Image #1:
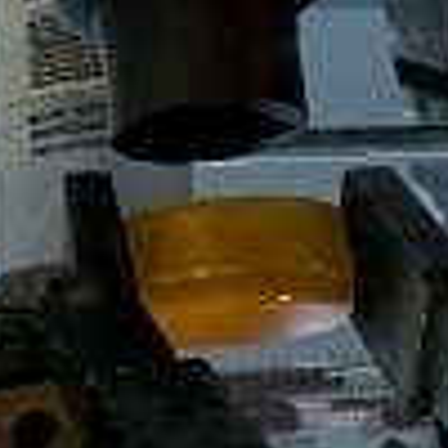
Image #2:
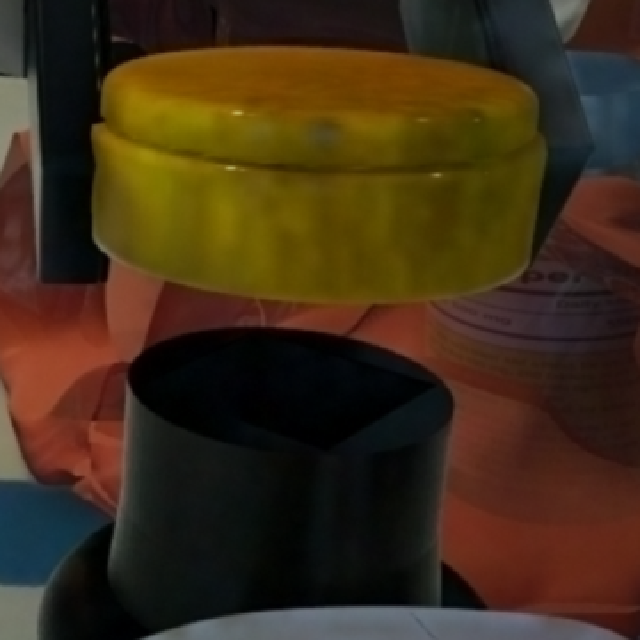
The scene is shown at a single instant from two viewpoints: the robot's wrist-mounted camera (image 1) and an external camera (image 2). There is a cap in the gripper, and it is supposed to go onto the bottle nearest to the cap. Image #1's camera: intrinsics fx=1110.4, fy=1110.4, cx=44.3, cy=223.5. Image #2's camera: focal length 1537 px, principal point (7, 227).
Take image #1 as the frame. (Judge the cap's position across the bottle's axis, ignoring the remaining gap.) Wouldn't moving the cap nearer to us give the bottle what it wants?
Yes
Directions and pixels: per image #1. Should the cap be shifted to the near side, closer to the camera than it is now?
Yes
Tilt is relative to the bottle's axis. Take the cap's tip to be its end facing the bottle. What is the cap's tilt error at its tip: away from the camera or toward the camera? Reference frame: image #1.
The tip is off by 2° away from the camera.
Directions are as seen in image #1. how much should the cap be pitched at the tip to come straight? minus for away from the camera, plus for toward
+2°
